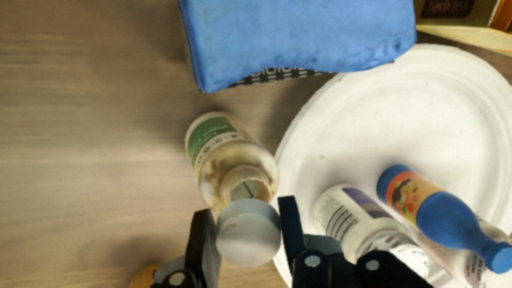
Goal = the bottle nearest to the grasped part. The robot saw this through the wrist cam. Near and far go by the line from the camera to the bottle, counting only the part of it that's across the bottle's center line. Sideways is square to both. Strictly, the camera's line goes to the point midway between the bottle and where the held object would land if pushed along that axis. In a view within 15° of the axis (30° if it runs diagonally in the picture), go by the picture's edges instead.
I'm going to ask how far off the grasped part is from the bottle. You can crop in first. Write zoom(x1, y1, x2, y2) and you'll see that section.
zoom(190, 140, 310, 260)
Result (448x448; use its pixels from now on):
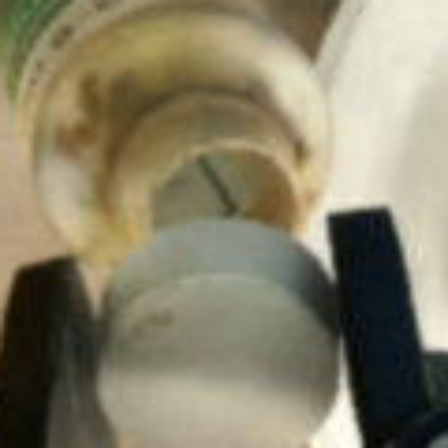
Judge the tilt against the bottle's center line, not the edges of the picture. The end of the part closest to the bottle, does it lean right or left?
It leans right.
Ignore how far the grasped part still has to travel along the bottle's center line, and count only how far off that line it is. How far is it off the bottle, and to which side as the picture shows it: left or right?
6.6 mm to the left
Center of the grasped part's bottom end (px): (218,317)
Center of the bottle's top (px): (225,217)
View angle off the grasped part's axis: 36.8 degrees
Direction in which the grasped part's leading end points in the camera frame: [-0.02, -0.45, 0.90]
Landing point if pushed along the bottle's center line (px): (176,237)
